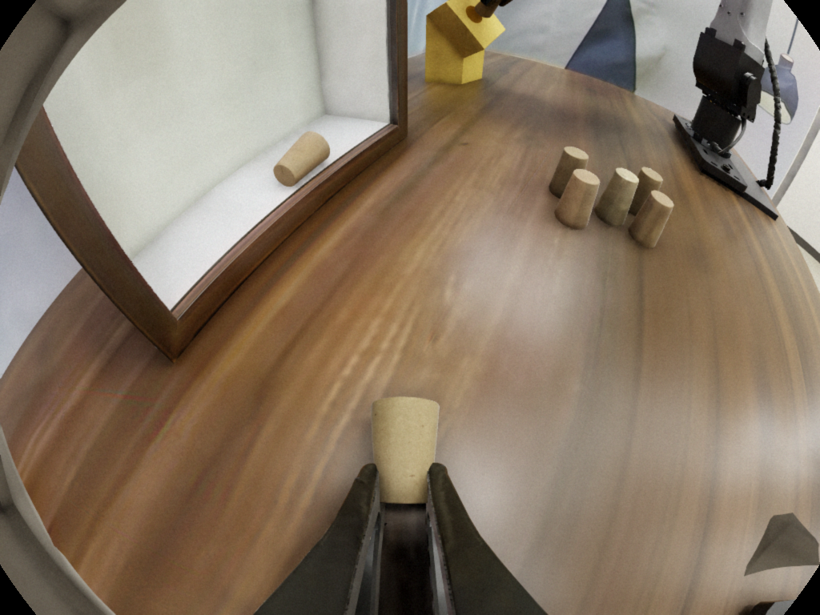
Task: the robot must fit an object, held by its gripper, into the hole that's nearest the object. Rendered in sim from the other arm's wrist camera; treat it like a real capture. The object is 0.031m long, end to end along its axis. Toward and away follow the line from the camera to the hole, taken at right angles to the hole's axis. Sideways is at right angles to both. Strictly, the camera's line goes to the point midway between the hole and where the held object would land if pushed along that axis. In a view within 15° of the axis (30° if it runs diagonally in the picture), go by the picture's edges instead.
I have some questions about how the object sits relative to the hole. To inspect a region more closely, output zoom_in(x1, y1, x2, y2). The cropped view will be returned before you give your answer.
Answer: zoom_in(430, 0, 530, 100)
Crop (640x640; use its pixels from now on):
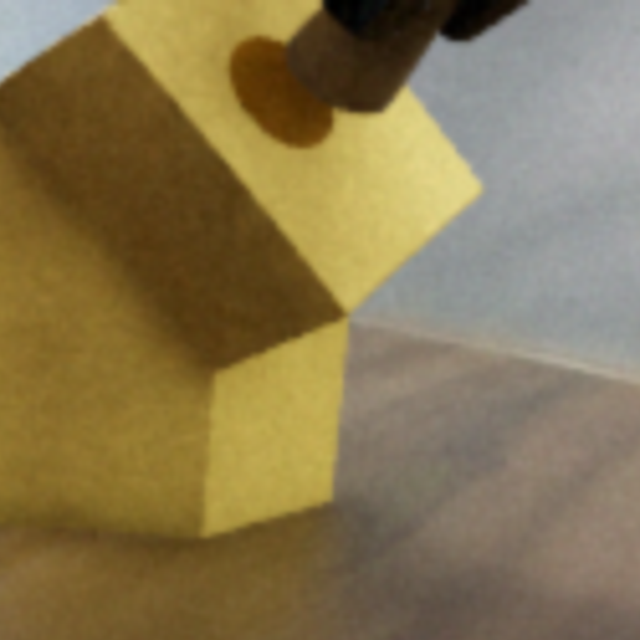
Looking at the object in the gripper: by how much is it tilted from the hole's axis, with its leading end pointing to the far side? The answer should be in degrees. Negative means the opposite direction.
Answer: 5
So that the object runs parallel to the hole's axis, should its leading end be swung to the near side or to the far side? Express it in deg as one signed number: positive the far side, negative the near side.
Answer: -5
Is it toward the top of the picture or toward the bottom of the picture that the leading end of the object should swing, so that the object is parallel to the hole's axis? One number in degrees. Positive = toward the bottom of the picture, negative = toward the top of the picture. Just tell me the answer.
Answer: -18
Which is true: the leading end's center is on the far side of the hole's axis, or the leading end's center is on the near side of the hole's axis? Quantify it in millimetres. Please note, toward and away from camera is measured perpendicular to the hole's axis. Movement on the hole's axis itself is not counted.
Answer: far side, 3.6 mm
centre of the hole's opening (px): (282, 92)
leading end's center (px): (340, 72)
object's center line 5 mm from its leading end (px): (353, 56)
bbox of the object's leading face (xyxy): [284, 30, 395, 116]
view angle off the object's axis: 50°
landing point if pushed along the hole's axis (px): (298, 93)
